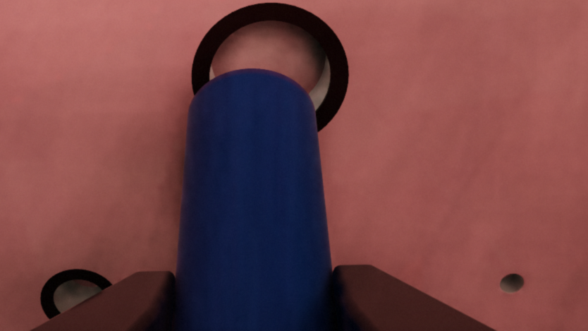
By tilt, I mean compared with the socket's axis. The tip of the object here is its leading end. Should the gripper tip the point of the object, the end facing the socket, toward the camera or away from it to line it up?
Away from it
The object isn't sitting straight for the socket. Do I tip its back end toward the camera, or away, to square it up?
Toward
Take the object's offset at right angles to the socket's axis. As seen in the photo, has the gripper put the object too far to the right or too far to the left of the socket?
It has put it too far to the left.
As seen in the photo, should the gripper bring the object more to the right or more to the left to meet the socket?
It should bring it more to the right.
